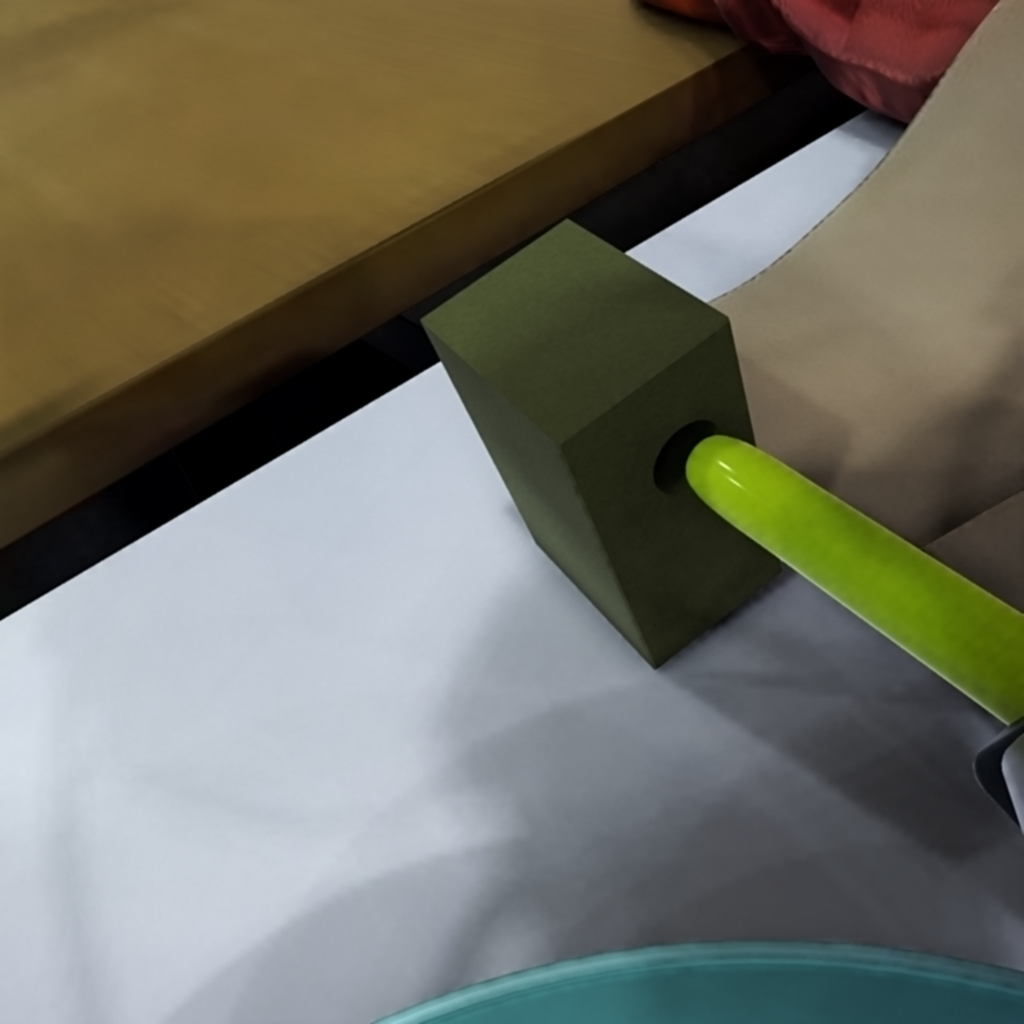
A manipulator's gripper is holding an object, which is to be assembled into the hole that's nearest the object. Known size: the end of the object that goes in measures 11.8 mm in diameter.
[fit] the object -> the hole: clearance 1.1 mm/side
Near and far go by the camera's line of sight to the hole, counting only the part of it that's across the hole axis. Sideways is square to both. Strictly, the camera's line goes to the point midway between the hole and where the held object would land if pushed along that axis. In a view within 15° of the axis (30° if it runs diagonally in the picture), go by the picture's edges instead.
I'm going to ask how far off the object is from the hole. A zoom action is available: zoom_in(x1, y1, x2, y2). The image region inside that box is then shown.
zoom_in(580, 360, 940, 720)
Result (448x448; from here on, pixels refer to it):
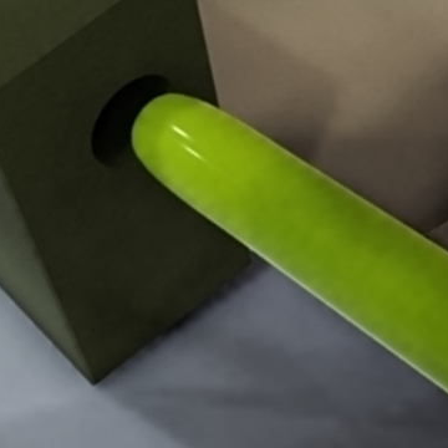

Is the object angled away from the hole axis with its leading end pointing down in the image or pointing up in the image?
Down

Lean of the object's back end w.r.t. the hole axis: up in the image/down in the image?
Up

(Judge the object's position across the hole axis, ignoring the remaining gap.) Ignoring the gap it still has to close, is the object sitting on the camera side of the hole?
Yes

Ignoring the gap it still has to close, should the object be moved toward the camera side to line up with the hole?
No

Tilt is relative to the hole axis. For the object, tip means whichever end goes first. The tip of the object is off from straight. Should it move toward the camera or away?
away

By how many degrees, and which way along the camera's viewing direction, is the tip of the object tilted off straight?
1.8° toward the camera
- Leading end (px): [152, 121]
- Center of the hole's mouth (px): [134, 121]
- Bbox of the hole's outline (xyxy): [91, 75, 175, 166]
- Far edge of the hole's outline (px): [158, 140]
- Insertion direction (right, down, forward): [-0.51, -0.54, 0.67]
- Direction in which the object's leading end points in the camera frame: [-0.56, -0.50, 0.66]
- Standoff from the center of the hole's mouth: 4.1 mm
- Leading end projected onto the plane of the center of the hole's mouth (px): [132, 105]
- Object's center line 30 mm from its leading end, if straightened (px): [326, 257]
